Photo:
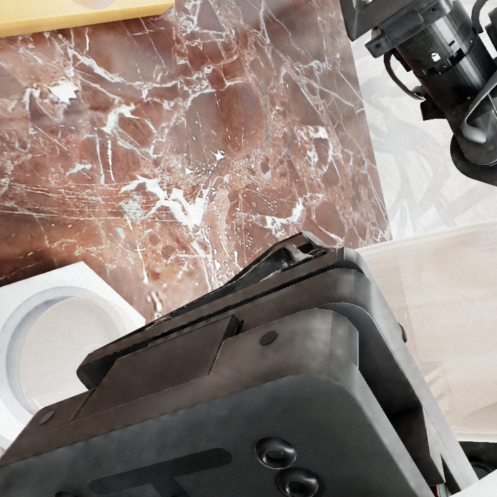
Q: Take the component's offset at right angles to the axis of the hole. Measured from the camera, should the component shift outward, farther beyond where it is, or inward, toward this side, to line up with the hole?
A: Outward
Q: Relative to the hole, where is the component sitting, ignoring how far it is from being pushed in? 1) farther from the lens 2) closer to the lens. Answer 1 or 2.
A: 2
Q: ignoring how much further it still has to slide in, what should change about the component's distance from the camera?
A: make it farther
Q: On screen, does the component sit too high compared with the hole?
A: No
